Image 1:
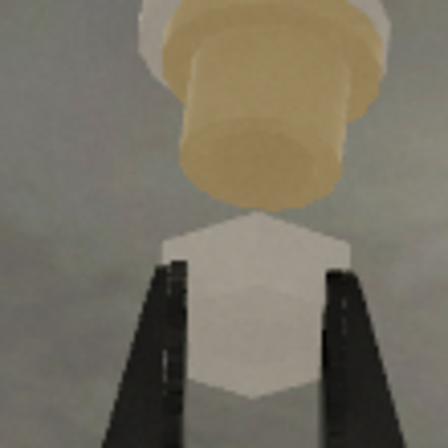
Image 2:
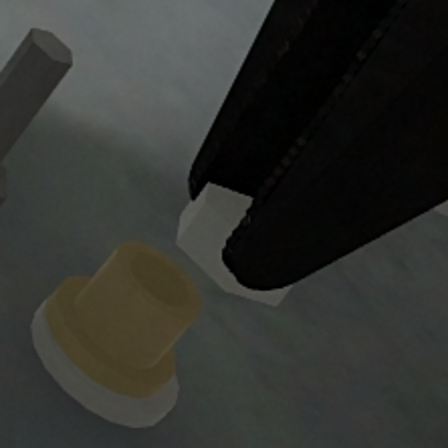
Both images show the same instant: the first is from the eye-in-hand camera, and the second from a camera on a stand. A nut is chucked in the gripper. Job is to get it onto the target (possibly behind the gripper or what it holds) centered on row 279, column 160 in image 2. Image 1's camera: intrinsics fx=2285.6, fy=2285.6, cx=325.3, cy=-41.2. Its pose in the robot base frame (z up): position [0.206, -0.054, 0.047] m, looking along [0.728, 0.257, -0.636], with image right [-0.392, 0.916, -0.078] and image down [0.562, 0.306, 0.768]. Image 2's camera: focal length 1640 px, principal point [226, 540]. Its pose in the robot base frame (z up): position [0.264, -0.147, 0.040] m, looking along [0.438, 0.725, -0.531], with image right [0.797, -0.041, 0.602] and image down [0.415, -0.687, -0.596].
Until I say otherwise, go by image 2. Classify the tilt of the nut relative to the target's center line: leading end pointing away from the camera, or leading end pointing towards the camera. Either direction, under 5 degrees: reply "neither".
neither
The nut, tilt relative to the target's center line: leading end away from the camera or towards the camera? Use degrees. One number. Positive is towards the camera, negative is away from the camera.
3
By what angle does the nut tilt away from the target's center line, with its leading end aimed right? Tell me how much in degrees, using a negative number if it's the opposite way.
5
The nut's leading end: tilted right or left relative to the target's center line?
Right
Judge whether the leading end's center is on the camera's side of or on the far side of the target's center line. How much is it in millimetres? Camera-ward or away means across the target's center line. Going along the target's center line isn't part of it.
Far side, 4 mm
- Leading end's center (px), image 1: [255, 272]
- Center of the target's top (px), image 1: [259, 164]
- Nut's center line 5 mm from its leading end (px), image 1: [254, 343]
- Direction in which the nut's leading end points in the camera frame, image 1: [-0.01, -0.76, 0.65]
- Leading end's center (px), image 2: [228, 260]
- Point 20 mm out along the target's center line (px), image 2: [293, 123]
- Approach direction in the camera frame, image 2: [-0.60, 0.60, 0.53]
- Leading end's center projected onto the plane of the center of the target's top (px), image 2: [200, 291]
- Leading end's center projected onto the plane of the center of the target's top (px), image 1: [262, 212]
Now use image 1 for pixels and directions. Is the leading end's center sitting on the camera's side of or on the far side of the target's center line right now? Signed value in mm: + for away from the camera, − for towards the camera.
5
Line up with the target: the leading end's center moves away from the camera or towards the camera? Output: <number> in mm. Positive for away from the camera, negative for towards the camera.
-5
